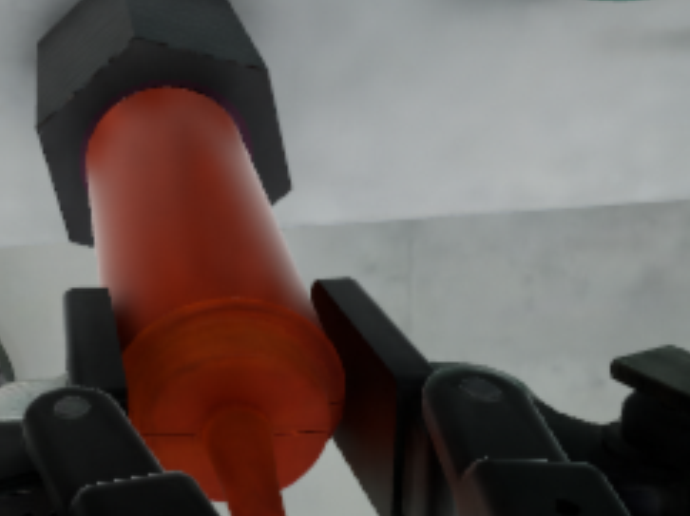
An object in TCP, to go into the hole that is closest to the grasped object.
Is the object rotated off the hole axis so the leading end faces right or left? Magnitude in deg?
0 degrees

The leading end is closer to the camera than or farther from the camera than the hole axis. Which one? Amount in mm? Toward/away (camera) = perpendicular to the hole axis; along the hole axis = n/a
4.1 mm closer

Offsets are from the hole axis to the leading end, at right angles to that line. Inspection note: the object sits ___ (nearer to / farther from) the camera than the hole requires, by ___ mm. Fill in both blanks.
Nearer to, 4.1 mm

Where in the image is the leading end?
(163,158)

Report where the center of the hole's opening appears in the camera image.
(165,160)

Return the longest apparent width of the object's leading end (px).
157

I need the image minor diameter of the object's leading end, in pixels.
139

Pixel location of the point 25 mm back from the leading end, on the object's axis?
(177,211)

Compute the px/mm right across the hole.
4.4

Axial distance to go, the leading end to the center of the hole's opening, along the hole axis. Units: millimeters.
7.3 mm

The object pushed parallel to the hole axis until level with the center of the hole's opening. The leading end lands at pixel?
(160,144)

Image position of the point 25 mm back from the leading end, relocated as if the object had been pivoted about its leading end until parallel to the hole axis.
(177,210)
